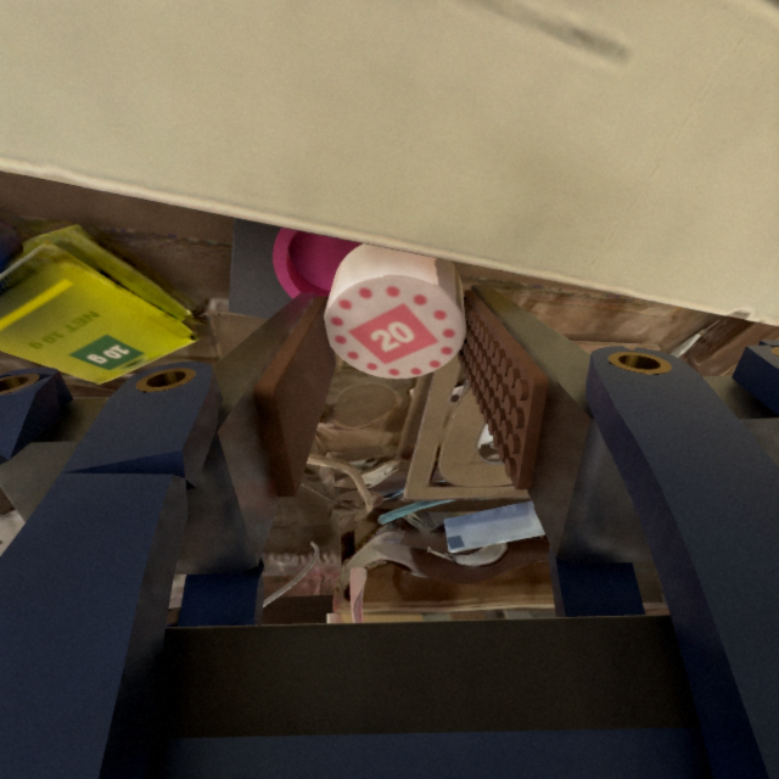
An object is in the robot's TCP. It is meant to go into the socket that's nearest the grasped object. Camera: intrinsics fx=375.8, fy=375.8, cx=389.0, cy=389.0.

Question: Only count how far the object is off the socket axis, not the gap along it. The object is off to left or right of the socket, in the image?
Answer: Right
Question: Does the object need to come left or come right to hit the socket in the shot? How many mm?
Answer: Left, 15 mm
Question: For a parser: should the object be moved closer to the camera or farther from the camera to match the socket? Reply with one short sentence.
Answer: It should be moved farther from the camera.
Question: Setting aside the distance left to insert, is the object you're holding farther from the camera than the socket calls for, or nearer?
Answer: Nearer
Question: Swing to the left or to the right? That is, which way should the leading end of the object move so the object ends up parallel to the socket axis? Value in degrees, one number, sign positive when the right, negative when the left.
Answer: -10
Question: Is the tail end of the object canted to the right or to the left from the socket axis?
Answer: left
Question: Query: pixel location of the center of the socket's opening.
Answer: (343, 266)
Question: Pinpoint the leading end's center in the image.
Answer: (397, 295)
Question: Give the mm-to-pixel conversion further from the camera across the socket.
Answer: 2.6
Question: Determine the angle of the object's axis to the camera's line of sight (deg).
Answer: 38
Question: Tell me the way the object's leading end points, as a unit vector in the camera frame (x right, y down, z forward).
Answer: [0.07, -0.79, 0.61]
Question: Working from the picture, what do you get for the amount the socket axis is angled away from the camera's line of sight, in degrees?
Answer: 35
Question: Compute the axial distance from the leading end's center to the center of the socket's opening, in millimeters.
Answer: 26
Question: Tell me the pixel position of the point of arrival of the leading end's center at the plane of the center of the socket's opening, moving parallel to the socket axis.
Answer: (387, 241)
